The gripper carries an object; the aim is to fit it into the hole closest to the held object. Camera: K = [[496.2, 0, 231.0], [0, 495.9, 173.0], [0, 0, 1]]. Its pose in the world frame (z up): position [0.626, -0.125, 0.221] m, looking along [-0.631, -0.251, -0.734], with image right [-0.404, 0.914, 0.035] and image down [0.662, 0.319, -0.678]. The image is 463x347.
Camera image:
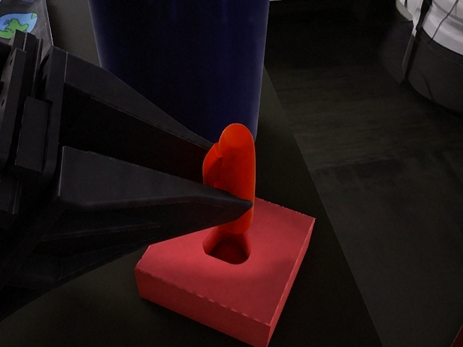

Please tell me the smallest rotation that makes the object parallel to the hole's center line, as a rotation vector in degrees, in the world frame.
[2, -4, 0]
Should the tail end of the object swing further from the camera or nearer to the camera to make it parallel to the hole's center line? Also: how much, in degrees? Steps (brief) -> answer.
If it were straight, the object would be seen about 38° from end-on
It's seen about 34° from end-on
Its tail end leans 38 - 34 = 4° nearer to the camera, so its bottom points further from the camera
Final answer: 4° further
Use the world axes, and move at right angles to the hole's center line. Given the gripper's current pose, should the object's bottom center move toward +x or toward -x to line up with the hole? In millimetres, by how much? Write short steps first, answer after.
Move to the right ≈ 0.1 mm, along [-0.37, 0.93, 0.00]
Move further from the camera ≈ 0.0 mm, along [-0.93, -0.37, 0.00]
x: 0.1 × -0.37 + 0.0 × -0.93 = 0.0 mm
Final answer: 0.0 mm
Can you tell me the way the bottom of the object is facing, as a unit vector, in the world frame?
[-0.07, -0.03, -1.00]
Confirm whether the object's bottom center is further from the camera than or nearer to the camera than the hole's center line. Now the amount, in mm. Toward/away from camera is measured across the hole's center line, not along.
0.0 mm
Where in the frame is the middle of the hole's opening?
(229, 242)
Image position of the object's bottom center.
(230, 213)
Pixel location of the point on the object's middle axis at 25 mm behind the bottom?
(232, 178)
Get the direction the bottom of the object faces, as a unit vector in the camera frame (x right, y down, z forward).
[-0.03, 0.62, 0.78]
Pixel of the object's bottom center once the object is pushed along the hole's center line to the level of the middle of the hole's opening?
(228, 242)
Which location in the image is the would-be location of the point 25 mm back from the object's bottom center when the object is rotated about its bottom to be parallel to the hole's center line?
(232, 174)
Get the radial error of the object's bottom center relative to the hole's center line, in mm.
0.1
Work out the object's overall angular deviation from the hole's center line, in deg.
4
